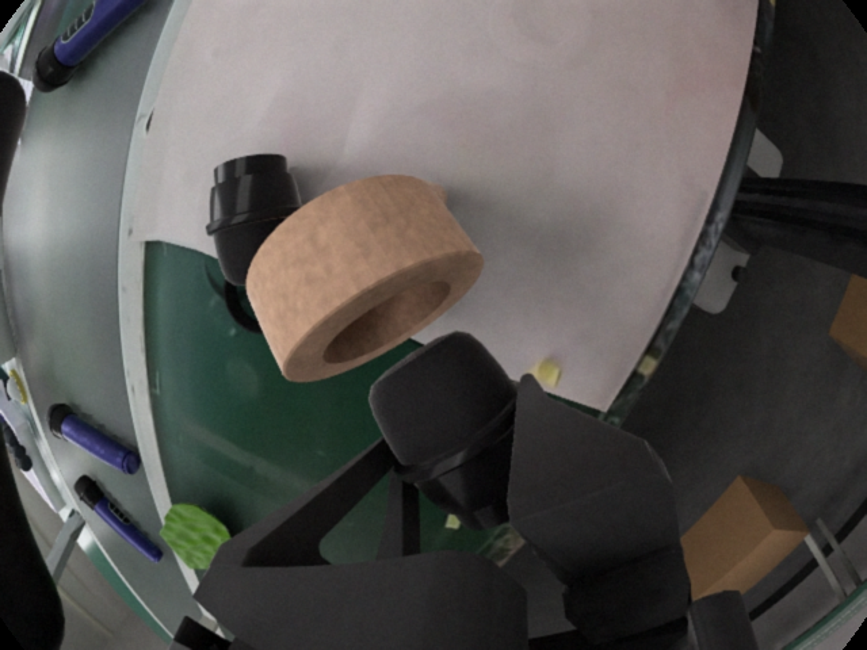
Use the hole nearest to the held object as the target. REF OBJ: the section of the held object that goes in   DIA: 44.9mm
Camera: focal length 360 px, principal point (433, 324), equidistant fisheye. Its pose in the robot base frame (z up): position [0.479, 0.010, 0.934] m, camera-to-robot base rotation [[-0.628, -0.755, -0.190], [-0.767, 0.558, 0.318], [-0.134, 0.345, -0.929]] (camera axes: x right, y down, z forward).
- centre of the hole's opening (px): (388, 325)
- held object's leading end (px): (410, 353)
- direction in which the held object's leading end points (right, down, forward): [-0.55, -0.83, 0.04]
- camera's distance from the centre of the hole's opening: 12.5 cm
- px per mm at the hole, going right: 2.9
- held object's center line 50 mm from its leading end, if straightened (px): (491, 482)
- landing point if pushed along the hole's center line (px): (390, 319)
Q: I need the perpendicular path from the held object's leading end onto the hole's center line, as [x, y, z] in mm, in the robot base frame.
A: [-1.5, 3.4, -3.6]
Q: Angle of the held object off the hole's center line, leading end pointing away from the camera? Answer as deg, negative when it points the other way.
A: -9
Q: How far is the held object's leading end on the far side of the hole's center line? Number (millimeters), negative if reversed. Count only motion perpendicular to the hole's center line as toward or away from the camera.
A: -4.9
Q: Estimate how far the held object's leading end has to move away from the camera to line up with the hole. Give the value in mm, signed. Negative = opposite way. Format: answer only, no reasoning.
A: 4.9
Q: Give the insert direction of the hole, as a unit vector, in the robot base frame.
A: [0.92, 0.00, -0.39]
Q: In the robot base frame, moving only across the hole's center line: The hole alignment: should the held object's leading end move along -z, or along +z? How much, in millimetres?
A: -z, 3.6 mm
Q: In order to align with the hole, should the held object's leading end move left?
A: yes
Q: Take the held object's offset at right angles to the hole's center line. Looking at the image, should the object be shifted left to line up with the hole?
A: Yes
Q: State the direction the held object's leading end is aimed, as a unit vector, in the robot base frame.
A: [0.97, -0.03, -0.25]
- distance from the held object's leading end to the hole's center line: 5.1 mm
